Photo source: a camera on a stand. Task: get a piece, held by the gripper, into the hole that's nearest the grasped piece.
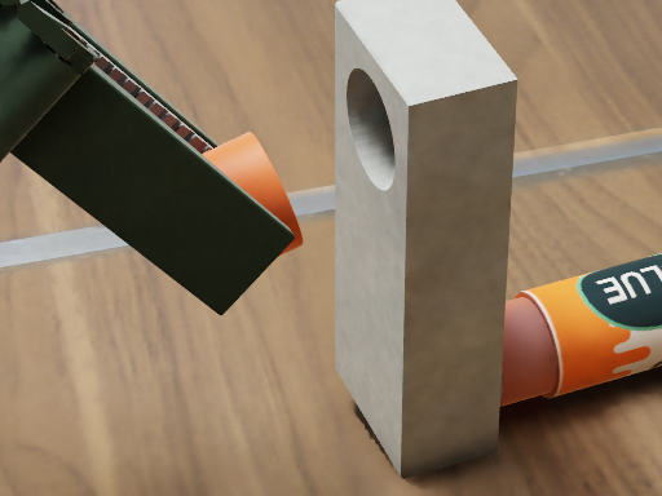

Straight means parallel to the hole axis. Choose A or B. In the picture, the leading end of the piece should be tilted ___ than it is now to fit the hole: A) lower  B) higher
A

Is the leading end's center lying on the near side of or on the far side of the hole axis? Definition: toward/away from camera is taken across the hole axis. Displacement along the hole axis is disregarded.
Near side

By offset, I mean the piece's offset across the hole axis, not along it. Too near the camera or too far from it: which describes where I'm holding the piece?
Too near the camera.

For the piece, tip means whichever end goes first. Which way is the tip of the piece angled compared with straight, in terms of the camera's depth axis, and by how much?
Toward the camera, 9°
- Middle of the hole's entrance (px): (370, 129)
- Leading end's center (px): (276, 188)
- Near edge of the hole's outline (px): (389, 124)
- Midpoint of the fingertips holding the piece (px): (221, 229)
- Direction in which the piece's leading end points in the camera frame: [0.90, -0.42, 0.12]
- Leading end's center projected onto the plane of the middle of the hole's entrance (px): (386, 160)
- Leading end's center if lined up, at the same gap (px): (261, 156)
